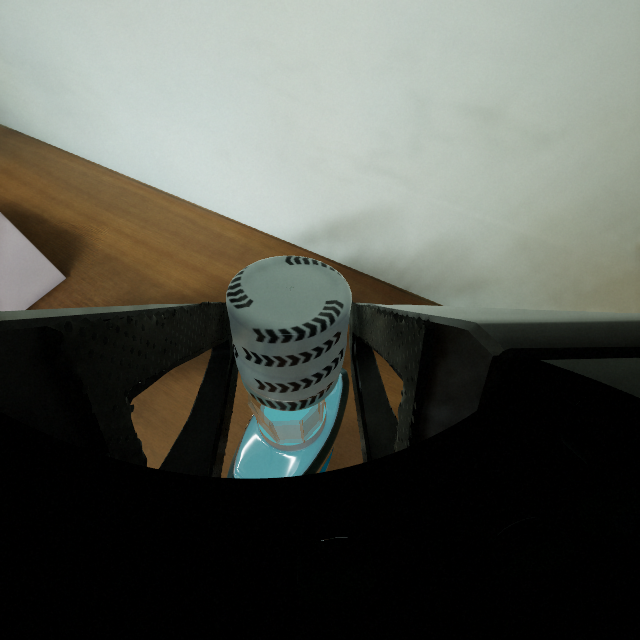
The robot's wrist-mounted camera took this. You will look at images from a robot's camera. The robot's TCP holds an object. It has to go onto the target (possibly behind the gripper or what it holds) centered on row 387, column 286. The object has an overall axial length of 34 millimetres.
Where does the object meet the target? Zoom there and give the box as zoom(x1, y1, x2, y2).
zoom(160, 240, 390, 470)
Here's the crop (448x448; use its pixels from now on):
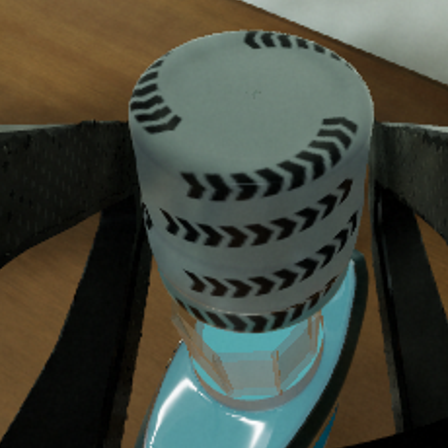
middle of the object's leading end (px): (255, 247)
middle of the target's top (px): (246, 286)
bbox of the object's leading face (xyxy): [157, 177, 349, 336]
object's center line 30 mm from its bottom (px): (253, 114)
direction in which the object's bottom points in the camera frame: [-0.07, 0.70, 0.71]
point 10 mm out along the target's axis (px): (241, 261)
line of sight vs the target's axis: 23 deg
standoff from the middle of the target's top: 4 mm
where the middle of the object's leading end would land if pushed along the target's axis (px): (256, 256)
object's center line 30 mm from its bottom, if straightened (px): (240, 141)
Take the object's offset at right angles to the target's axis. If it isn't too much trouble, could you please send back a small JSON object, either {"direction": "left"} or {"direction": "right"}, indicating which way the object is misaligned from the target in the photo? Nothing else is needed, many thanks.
{"direction": "right"}
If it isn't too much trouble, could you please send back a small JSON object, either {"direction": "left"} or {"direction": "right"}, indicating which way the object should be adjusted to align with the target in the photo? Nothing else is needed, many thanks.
{"direction": "left"}
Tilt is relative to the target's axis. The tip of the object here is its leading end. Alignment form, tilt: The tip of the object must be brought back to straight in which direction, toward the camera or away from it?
The tip must be brought back 8° away from the camera.
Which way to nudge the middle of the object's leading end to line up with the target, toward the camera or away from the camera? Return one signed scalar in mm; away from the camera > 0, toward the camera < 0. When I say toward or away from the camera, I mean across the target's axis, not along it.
-5
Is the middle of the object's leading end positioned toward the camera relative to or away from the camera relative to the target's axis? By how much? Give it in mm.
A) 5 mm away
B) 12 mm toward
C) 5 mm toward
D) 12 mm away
A
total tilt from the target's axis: 9 deg
